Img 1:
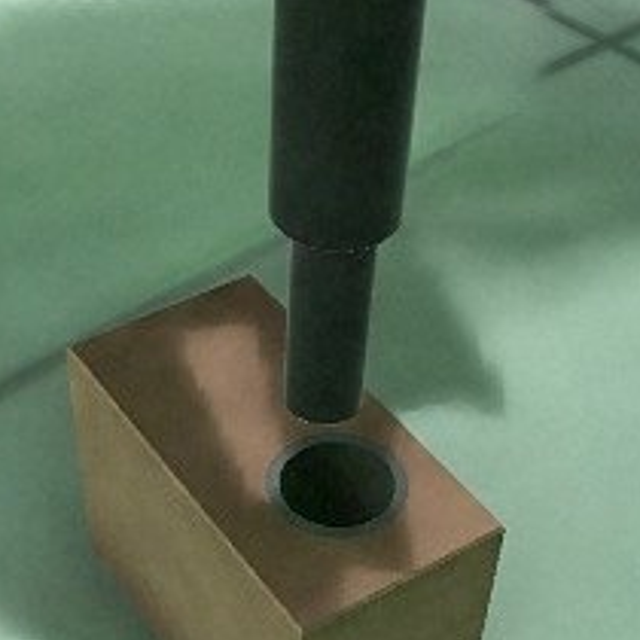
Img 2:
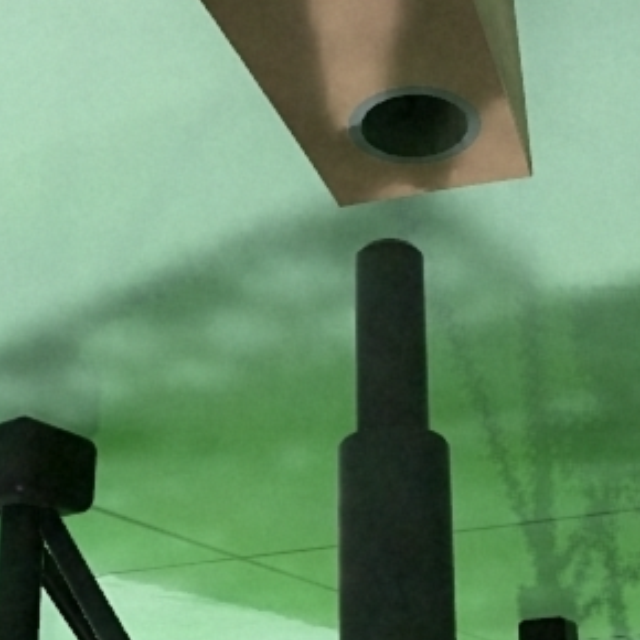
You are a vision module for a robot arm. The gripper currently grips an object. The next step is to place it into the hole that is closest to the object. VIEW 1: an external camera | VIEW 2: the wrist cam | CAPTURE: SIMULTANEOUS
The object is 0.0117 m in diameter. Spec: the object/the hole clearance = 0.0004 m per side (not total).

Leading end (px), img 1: (322, 402)
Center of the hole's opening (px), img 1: (337, 483)
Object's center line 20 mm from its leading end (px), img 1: (334, 238)
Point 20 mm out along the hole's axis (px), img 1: (346, 343)
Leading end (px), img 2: (388, 252)
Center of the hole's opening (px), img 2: (414, 127)
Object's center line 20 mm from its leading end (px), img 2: (392, 418)
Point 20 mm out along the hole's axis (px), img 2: (419, 274)
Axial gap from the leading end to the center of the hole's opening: 15.6 mm
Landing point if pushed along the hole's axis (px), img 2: (386, 141)
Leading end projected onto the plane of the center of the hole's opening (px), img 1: (317, 509)
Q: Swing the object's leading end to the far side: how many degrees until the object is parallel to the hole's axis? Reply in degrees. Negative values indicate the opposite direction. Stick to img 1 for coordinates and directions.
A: 0
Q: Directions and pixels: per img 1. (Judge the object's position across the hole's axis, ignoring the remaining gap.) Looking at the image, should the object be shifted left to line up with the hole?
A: No
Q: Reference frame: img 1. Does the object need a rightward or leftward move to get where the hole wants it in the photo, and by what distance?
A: Rightward, 2.0 mm
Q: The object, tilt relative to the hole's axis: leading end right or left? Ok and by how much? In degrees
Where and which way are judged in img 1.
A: Left, 1°
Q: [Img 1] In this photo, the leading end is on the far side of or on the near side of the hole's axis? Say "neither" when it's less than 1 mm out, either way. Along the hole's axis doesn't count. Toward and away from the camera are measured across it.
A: Near side
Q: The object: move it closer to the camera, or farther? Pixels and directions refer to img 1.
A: Farther
